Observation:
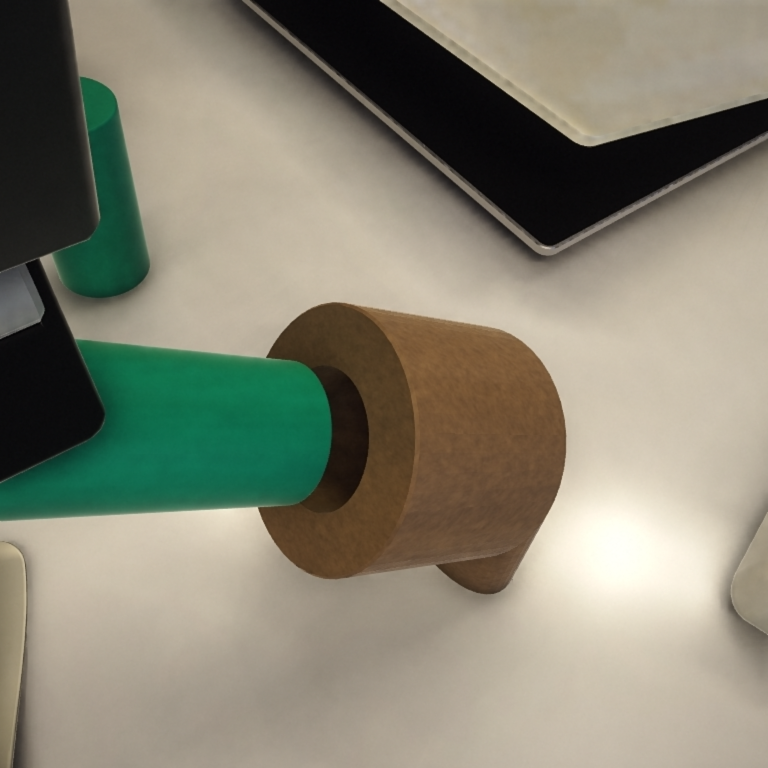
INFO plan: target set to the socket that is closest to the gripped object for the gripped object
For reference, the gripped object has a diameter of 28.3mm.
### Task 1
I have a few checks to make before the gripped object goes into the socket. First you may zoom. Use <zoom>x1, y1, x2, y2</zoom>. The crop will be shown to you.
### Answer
<zoom>20, 260, 490, 730</zoom>
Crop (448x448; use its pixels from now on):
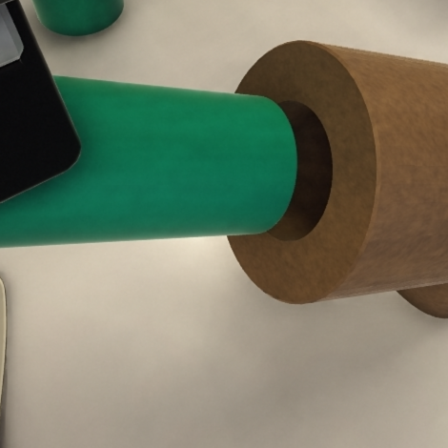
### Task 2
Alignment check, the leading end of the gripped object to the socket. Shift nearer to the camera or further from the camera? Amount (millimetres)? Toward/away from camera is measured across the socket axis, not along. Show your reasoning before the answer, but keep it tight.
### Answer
Leading end at (255,164), socket at (286,170)
Gap along the axis ≈ 5.6 mm
Pushed straight in, it lands at (277,164)
Its miss has a component of 8.9 px further from the camera
Scale that way ≈ 2.9 px/mm
Offset = 8.9 / 2.9 = 3.1 mm
Final answer: Nearer, 3.1 mm
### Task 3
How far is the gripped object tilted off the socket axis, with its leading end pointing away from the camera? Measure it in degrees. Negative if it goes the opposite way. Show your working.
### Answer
If it were straight, the gripped object would be seen about 55° from end-on
It's seen about 54° from end-on
Its back end leans 55 - 54 = 1° nearer to the camera, so its leading end points further from the camera
Final answer: +1
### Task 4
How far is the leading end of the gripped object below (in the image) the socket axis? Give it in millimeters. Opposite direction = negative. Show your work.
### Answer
Leading end at (255,164), socket at (286,170)
Gap along the axis ≈ 5.6 mm
Pushed straight in, it lands at (277,164)
Its miss has a component of 5.5 px toward the top of the picture
Scale that way ≈ 4.79 px/mm
Offset = 5.5 / 4.79 = 1.1 mm
Final answer: -1.1
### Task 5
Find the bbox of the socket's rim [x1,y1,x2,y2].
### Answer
[246, 100, 332, 241]
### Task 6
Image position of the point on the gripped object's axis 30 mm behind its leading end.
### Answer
(117,161)
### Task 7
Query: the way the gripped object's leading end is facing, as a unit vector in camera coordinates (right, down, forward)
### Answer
[0.74, 0.06, 0.67]
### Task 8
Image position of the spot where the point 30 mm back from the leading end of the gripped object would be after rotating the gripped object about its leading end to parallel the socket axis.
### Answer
(116,162)
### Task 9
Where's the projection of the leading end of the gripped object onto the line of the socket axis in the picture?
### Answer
(264,170)
